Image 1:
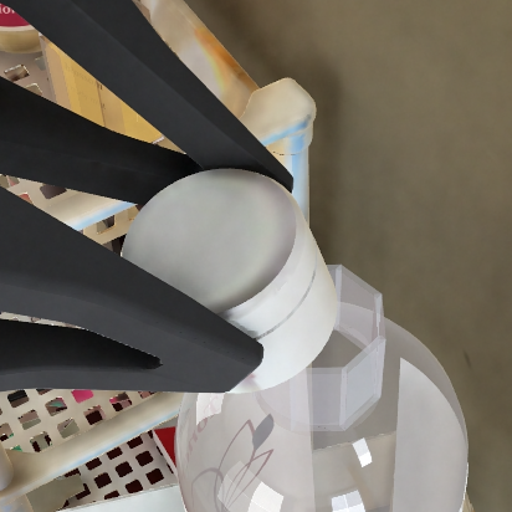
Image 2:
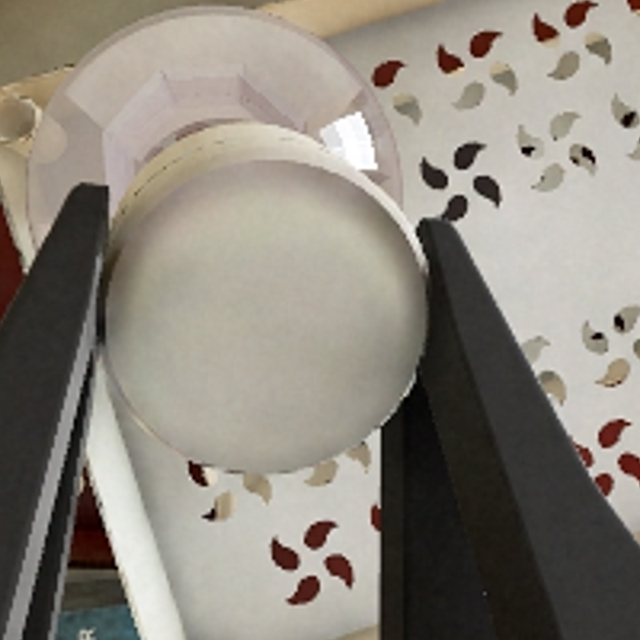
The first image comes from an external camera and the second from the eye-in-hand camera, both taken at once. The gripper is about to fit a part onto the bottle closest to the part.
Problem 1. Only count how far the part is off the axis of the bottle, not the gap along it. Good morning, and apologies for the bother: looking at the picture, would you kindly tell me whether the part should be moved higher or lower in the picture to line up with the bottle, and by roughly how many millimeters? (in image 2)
Higher, by 11.9 mm

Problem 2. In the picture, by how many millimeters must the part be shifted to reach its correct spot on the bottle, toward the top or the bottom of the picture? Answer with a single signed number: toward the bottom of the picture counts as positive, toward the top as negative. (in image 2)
-11.9 mm

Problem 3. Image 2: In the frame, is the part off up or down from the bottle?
down

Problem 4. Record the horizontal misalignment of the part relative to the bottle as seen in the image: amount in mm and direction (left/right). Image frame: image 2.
4.8 mm right

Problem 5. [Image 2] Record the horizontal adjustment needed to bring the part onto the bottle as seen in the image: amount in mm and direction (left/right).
4.8 mm left

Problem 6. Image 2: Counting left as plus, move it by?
4.8 mm

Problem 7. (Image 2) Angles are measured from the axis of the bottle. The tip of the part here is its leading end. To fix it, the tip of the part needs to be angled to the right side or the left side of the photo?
It needs to be angled to the right side.

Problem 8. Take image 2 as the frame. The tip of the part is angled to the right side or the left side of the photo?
It is angled to the left side.

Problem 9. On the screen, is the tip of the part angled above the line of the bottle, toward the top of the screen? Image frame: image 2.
Yes

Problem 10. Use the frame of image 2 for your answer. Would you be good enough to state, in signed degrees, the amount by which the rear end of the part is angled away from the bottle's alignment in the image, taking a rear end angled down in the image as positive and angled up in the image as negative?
+13°
